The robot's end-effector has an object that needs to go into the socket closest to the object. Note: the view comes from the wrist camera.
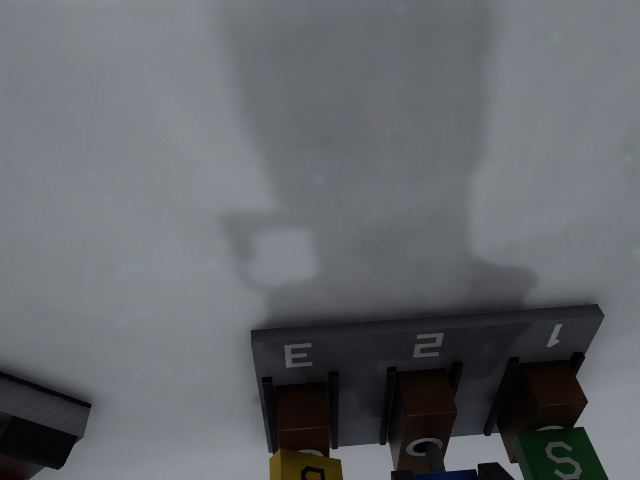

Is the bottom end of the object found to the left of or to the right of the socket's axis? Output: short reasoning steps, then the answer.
Leading end at [431, 445], socket at [424, 447]
Gap along the axis ≈ 0.6 mm
Pushed straight in, it lands at [431, 443]
Its miss has a component of 7.5 px to the right
Scale that way ≈ 2.67 px/mm
Offset = 7.5 / 2.67 = 2.8 mm
Answer: Right

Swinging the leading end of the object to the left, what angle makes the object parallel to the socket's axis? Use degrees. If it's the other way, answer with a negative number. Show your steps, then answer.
Leading end at [431, 445]
10 mm back along its center line: [437, 472]
If it were straight, that would be at [438, 471]
The difference has a component of 0.9 px to the left
At about 2.79 px/mm, that's 0.9 / 2.79 = 0.3 mm
Its tail end leans asin(0.3 / 10) = 2° that way, so its leading end points to the right
Answer: 2

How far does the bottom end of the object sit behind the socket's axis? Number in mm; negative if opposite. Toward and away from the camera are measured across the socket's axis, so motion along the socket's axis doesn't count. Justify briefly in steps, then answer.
Leading end at [431, 445], socket at [424, 447]
Gap along the axis ≈ 0.6 mm
Pushed straight in, it lands at [431, 443]
Its miss has a component of 2.2 px toward the viewer
Scale that way ≈ 1.24 px/mm
Offset = 2.2 / 1.24 = 1.8 mm
Answer: -1.8

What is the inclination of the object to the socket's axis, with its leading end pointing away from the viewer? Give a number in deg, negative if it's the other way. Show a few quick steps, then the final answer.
If it were straight, the object would be seen about 64° from end-on
It's seen about 72° from end-on
Its tail end leans 72 - 64 = 8° away from the viewer, so its leading end points toward the viewer
Answer: -8

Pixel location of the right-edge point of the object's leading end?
[438, 444]

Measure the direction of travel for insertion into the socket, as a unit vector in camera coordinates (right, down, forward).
[-0.08, -0.67, 0.74]

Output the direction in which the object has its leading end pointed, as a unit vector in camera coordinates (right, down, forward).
[-0.08, -0.76, 0.64]
